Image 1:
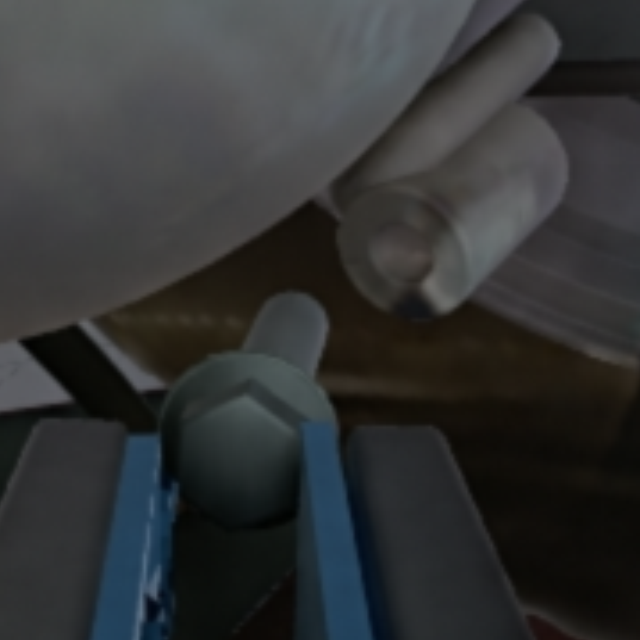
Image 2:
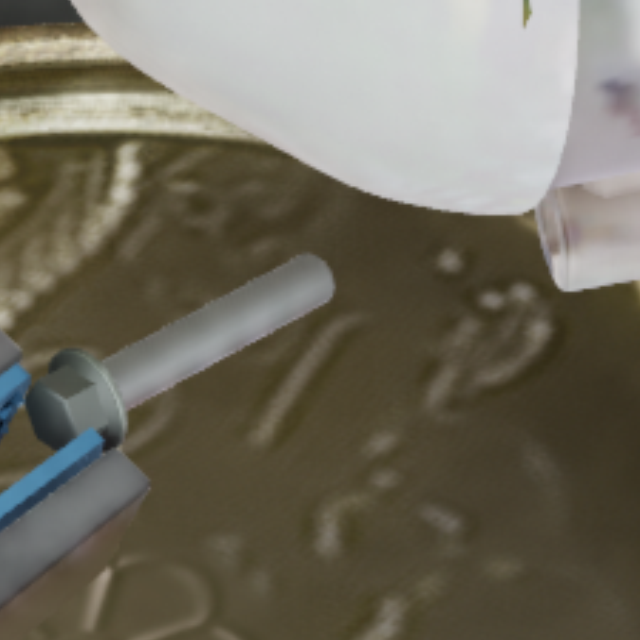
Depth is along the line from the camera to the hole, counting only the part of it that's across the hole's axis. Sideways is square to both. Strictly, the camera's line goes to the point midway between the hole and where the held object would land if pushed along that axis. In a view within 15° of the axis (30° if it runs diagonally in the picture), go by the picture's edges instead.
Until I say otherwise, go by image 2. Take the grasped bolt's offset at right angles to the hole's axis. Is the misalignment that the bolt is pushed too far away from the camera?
No

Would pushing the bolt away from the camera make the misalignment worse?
No

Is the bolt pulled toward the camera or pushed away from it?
pulled

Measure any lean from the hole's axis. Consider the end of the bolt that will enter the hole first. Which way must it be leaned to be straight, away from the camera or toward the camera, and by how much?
Toward the camera, 27°

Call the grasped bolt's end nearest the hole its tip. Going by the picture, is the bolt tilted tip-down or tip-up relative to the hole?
tip-up
